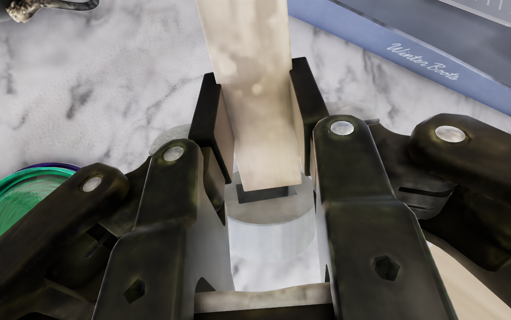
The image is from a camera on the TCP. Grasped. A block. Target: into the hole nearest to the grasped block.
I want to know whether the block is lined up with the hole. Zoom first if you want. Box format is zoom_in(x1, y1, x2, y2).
zoom_in(130, 0, 400, 270)
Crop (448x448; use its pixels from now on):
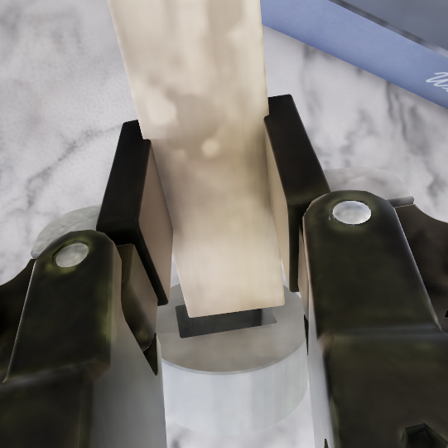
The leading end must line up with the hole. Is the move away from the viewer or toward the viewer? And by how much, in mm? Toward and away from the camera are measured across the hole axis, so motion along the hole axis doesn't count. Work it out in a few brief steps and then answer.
Leading end at (234, 295), hole at (223, 314)
Gap along the axis ≈ 7.0 mm
Pushed straight in, it lands at (235, 316)
Its miss has a component of 3.0 px toward the viewer
Scale that way ≈ 2.0 px/mm
Offset = 3.0 / 2.0 = 1.5 mm
Answer: 1.5 mm away
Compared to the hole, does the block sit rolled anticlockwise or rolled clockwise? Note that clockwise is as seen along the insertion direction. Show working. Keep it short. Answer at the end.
Across its leading end, its midline runs from (189, 301) to (280, 288)
Matched to the hole, that would run from (190, 306) to (279, 284)
So it's rolled about 10° clockwise
Answer: Clockwise
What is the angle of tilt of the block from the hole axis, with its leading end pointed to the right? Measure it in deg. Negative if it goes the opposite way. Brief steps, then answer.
Leading end at (234, 295)
50 mm back along its center line: (203, 107)
If it were straight, that would be at (224, 99)
The difference has a component of 21.6 px to the left
At about 4.7 px/mm, that's 21.6 / 4.7 = 4.6 mm
Its back end leans asin(4.6 / 50) = 5° that way, so its leading end points to the right
Answer: 5
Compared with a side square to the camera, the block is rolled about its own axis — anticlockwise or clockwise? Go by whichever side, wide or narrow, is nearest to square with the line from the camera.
Clockwise
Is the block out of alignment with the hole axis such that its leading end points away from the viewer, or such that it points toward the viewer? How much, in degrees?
7 degrees away
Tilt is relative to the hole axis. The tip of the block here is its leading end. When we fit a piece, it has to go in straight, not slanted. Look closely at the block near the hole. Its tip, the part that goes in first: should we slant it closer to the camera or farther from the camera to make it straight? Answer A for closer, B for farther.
A
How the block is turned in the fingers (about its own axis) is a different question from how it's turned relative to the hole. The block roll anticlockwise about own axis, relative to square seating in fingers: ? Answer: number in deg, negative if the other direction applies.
1
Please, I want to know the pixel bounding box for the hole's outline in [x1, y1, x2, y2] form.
[174, 293, 277, 338]
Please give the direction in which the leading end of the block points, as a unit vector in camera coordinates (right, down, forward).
[0.17, 0.82, 0.55]
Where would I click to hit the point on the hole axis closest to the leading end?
(222, 293)
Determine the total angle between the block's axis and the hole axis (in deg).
9
